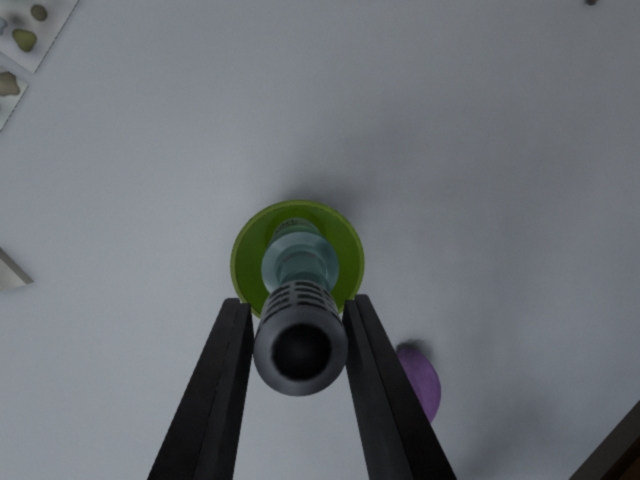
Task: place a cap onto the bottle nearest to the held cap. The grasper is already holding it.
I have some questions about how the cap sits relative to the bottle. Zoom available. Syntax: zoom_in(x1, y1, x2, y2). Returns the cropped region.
zoom_in(230, 220, 410, 400)
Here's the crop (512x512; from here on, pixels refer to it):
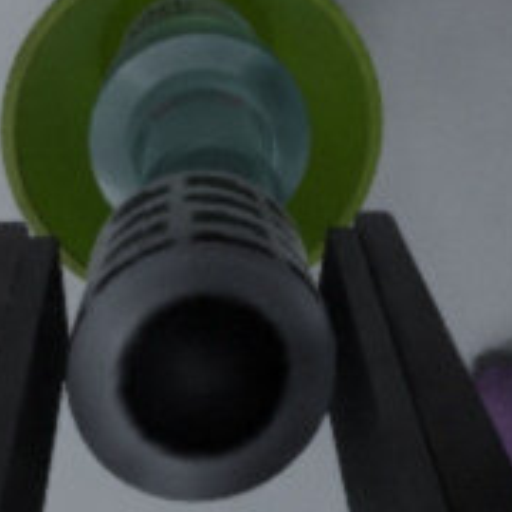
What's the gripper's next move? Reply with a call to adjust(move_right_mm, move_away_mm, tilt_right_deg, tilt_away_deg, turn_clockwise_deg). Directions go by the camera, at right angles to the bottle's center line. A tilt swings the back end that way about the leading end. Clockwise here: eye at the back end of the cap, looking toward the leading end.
adjust(2.7, -5.7, 0, 6, 0)
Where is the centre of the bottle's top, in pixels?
(211, 207)
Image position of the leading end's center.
(199, 276)
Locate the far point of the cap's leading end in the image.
(211, 379)
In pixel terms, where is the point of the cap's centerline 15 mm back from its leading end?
(202, 333)
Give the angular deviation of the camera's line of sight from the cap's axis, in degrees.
22
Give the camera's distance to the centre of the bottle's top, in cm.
9.2 cm
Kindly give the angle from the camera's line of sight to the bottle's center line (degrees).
23
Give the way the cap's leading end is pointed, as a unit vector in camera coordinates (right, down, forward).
[-0.11, -0.06, 0.99]
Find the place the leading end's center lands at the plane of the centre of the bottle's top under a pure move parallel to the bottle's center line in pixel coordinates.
(196, 249)
